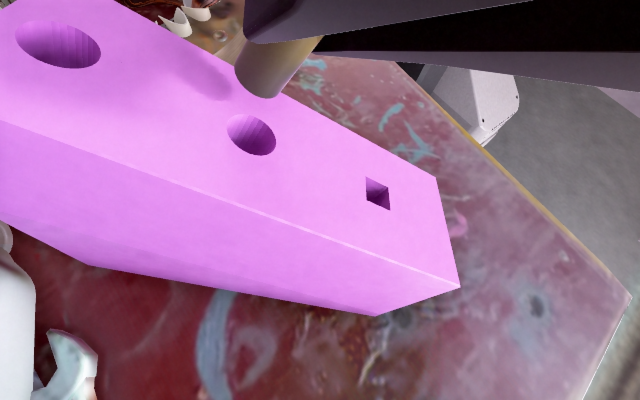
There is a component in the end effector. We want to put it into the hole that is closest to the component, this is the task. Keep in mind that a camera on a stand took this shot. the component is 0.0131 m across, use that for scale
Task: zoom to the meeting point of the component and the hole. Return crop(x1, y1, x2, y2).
crop(120, 0, 310, 190)
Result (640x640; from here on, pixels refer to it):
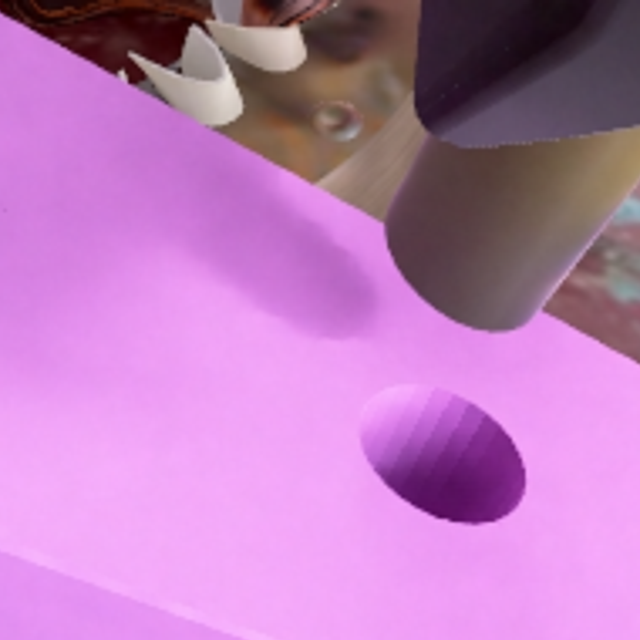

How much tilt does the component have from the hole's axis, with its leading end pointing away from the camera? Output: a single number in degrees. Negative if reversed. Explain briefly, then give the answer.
If it were straight, the component would be seen about 57° from end-on
It's seen about 49° from end-on
Its rear end leans 57 - 49 = 8° toward the camera, so its leading end points away from the camera
Final answer: +8

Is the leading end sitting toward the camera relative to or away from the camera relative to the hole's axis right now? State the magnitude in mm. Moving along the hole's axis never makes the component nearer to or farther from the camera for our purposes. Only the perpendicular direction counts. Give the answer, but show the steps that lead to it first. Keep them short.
Leading end at (465, 260), hole at (446, 452)
Gap along the axis ≈ 12.0 mm
Pushed straight in, it lands at (412, 368)
Its miss has a component of 56.4 px away from the camera
Scale that way ≈ 7.84 px/mm
Offset = 56.4 / 7.84 = 7.2 mm
Final answer: Away, 7.2 mm

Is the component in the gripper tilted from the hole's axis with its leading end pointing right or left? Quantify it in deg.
Left, 5 degrees

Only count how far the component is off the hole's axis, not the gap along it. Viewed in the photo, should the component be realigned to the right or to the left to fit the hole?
Right

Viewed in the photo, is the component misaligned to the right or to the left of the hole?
Left
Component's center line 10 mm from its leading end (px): (525, 167)
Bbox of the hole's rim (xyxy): [359, 384, 526, 523]
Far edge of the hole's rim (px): (471, 402)
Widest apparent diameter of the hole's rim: 183 px
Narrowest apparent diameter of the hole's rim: 118 px
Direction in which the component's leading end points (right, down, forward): [-0.57, 0.35, 0.74]
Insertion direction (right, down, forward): [-0.52, 0.49, 0.70]
